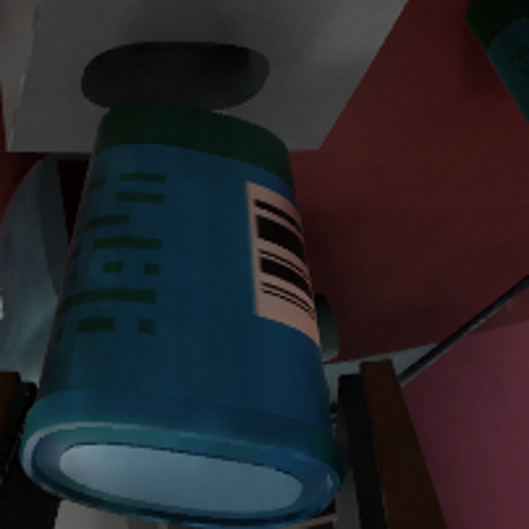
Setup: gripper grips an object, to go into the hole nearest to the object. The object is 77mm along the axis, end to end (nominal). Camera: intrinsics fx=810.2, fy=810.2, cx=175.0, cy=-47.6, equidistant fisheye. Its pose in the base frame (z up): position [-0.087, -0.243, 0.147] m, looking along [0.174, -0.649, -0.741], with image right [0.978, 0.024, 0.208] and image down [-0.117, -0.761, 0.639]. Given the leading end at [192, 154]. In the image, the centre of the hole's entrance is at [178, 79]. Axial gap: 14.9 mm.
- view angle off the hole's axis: 51°
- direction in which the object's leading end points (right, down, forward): [0.03, -0.31, 0.95]
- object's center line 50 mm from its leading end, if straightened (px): [259, 389]
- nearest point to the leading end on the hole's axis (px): [194, 136]
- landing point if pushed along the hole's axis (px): [176, 97]
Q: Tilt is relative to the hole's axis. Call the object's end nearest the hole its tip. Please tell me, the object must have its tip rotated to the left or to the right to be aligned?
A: To the left.
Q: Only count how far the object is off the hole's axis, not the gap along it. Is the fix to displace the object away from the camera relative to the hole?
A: No
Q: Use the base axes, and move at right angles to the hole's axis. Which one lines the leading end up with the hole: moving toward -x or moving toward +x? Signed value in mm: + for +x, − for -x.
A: 0.1
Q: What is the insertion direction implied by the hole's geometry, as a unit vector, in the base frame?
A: [0.00, 0.00, -1.00]
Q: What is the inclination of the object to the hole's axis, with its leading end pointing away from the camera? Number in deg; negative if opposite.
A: 25
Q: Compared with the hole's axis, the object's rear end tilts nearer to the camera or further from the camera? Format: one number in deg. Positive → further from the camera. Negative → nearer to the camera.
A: -25
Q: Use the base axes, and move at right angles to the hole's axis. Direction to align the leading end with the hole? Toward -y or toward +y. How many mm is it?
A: +y, 5.9 mm
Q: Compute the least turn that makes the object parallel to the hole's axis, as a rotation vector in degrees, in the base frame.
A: [22, 14, 0]
